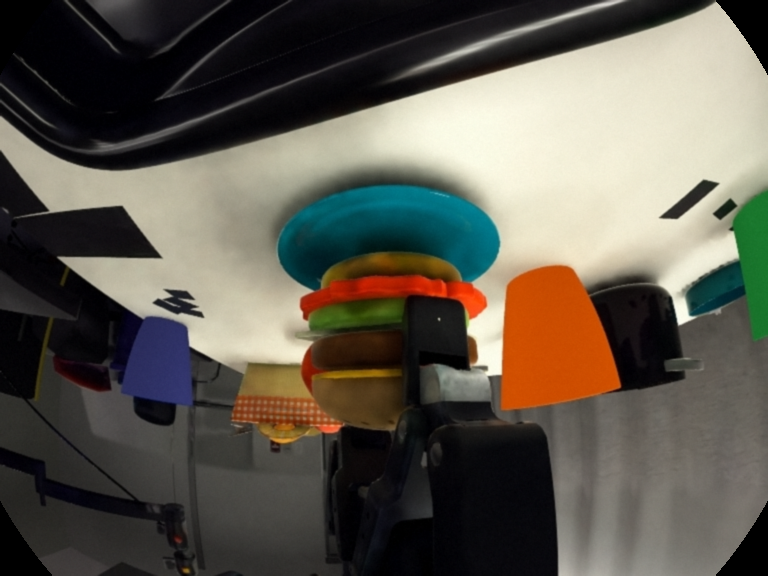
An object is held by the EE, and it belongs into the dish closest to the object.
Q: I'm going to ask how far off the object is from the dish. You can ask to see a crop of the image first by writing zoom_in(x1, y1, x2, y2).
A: zoom_in(190, 20, 630, 460)
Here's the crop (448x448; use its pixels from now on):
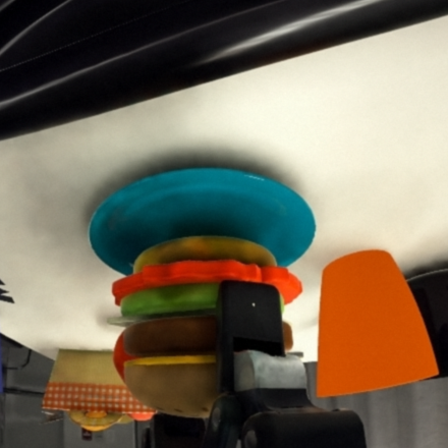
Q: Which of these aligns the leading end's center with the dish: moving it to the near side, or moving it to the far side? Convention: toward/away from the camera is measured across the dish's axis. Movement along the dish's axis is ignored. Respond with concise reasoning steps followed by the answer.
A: Leading end at (205, 262), dish at (203, 248)
Gap along the axis ≈ 4.8 mm
Pushed straight in, it lands at (204, 252)
Its miss has a component of 4.4 px to the far side
Scale that way ≈ 1.04 px/mm
Offset = 4.4 / 1.04 = 4.2 mm
So: Near side
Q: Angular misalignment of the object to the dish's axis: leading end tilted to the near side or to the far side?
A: Near side
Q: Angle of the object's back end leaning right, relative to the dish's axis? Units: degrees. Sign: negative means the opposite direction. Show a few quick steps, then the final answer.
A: Leading end at (205, 262)
50 mm back along its center line: (208, 378)
If it were straight, that would be at (210, 377)
The difference has a component of 2.1 px left
At about 2.51 px/mm, that's 2.1 / 2.51 = 0.8 mm
Its back end leans asin(0.8 / 50) = 1° that way, so its leading end points right
So: -1
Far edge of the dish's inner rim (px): (205, 285)
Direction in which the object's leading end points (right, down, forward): [-0.02, -0.95, 0.32]
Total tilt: 4 deg
